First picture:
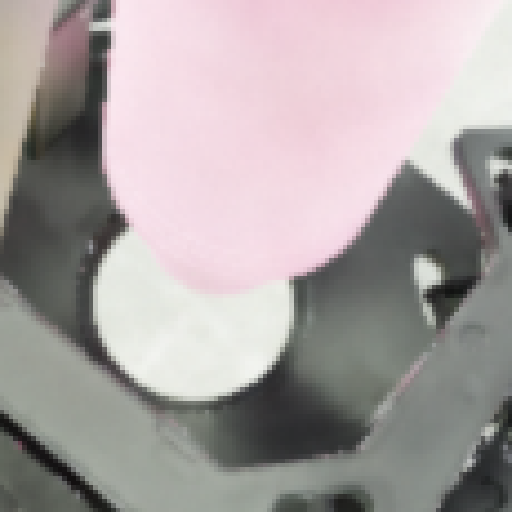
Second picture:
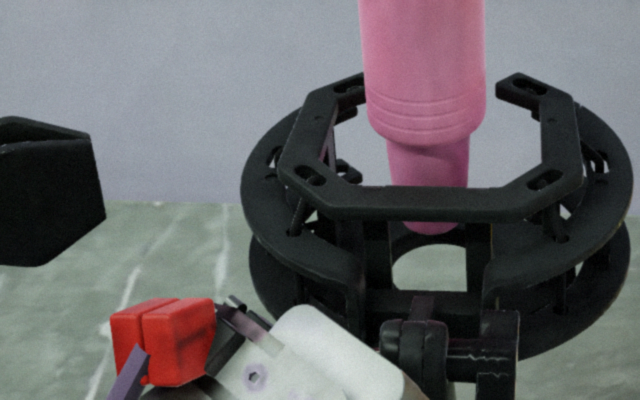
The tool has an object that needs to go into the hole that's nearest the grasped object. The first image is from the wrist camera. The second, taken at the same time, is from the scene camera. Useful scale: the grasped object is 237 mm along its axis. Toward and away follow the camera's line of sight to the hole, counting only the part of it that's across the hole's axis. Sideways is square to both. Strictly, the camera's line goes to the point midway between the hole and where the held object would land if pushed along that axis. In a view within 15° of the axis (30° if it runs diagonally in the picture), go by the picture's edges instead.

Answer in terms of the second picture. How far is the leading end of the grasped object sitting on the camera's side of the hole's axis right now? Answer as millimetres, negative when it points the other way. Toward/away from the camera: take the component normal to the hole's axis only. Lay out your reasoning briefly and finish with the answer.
The second picture: lower end at (431, 219), hole at (438, 261)
The first picture: lower end at (214, 238), hole at (194, 295)
Let g be the gap along the axis, d the offset away from the second picture's camera, and s the offset to the right in the second picture
s ≈ -1.5 mm
In the second picture it looks 11.8 mm out along the axis: 0.79 g + 0.61 d = 11.8
In the first picture it looks 8.0 mm out along the axis: 0.28 g + 0.94 d - 0.2 s = 8.0
Solving: g = 11.2 mm, d = 4.9 mm
Answer: -4.9
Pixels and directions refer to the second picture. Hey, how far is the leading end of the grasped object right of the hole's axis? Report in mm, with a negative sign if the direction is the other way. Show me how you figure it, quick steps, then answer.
Lower end at (431, 219), hole at (438, 261)
Gap along the axis ≈ 11.2 mm
Pushed straight in, it lands at (432, 250)
Its miss has a component of 5.2 px left
Scale that way ≈ 3.54 px/mm
Offset = 5.2 / 3.54 = 1.5 mm
Answer: -1.5
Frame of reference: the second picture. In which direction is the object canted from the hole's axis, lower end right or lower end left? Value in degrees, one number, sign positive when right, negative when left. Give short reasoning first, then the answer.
Lower end at (431, 219)
50 mm back along its center line: (424, 68)
If it were straight, that would be at (427, 66)
The difference has a component of 2.9 px left
At about 3.8 px/mm, that's 2.9 / 3.8 = 0.8 mm
Its tail end leans asin(0.8 / 50) = 1° that way, so its lower end points right
Answer: 1
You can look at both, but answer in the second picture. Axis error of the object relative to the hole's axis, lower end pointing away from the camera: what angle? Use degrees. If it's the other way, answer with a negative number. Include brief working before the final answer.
If it were straight, the object would be seen about 54° from end-on
It's seen about 53° from end-on
Its tail end leans 54 - 53 = 1° closer to the camera, so its lower end points farther from the camera
Answer: 1
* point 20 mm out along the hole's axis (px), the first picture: (211, 254)
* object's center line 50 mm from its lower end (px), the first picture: (258, 107)
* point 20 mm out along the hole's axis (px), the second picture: (436, 203)
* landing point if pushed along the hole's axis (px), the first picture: (205, 261)
